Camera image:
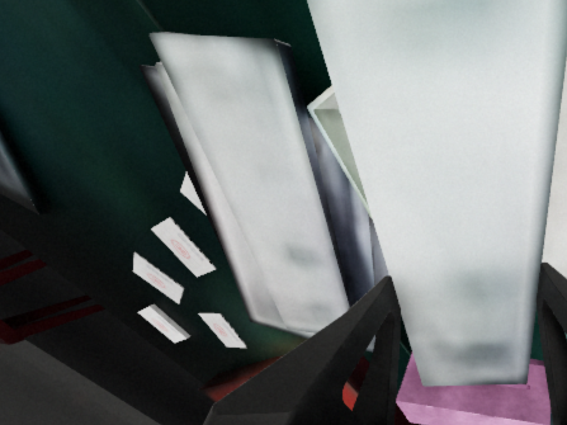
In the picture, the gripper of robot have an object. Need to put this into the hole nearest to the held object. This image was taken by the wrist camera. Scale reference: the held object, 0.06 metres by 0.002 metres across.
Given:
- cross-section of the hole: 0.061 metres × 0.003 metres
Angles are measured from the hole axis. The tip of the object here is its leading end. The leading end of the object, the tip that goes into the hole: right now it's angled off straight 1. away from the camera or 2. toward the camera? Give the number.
2

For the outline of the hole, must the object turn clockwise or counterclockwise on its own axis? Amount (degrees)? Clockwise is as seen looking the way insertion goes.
clockwise, 10 degrees

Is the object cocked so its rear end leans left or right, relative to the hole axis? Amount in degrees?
left, 1 degree

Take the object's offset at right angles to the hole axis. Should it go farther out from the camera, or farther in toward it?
Farther out from the camera, 5 mm.

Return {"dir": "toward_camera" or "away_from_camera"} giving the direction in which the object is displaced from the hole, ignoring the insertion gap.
{"dir": "toward_camera"}

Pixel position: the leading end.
[474, 383]

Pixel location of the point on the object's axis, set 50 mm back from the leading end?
[468, 315]

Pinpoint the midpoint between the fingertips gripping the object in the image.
[465, 280]

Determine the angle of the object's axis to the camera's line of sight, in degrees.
38 degrees

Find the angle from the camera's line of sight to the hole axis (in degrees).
26 degrees

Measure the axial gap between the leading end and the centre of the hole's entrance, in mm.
7 mm

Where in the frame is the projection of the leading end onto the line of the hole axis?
[478, 375]

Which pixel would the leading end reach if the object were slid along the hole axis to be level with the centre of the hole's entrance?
[475, 388]
